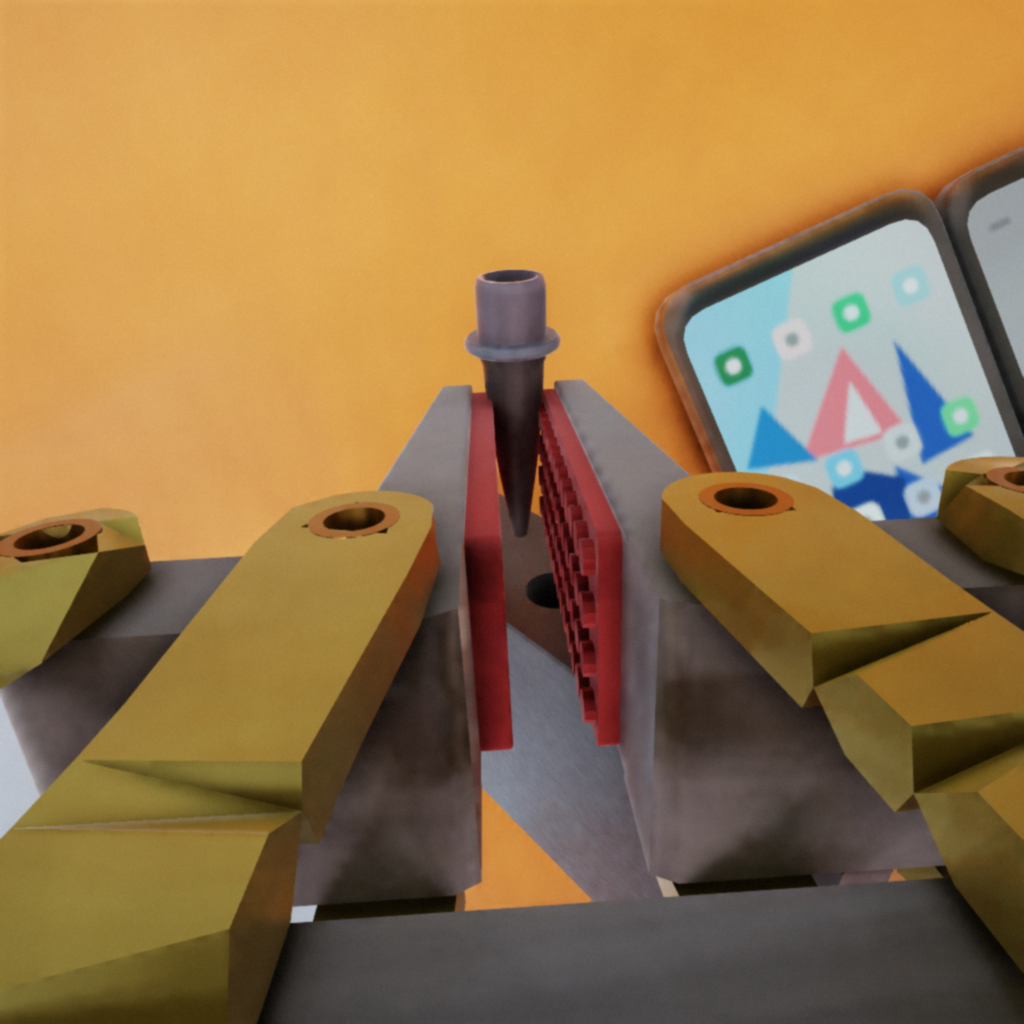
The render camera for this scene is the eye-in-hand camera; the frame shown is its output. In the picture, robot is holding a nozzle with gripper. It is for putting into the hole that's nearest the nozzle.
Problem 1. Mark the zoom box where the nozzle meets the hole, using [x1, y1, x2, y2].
[400, 380, 740, 720]
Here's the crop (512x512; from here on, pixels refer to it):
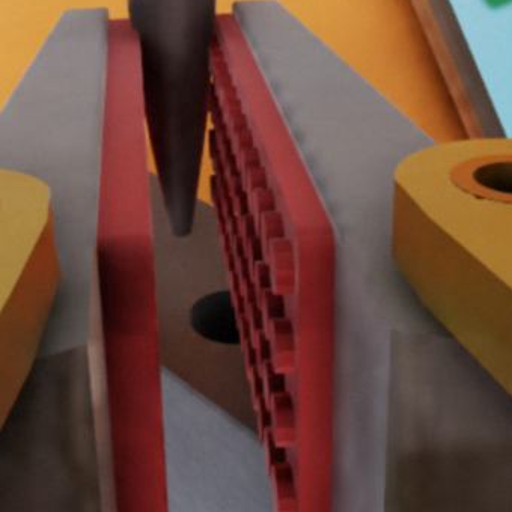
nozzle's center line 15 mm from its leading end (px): (176,110)
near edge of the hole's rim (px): (234,344)
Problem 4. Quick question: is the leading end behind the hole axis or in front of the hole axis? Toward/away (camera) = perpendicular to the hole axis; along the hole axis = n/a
behind
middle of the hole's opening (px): (233,316)
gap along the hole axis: 9 mm
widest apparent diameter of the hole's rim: 90 px
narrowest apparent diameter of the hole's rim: 54 px
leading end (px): (181,233)
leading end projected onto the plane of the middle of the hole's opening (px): (183,297)
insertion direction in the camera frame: [0.03, 0.86, 0.51]
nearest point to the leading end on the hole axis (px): (233,250)
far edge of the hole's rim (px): (232,290)
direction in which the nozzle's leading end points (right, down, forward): [0.04, 0.86, 0.51]
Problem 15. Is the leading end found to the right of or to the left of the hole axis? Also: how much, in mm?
6 mm left
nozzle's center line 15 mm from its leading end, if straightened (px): (178,110)
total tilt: 1 deg
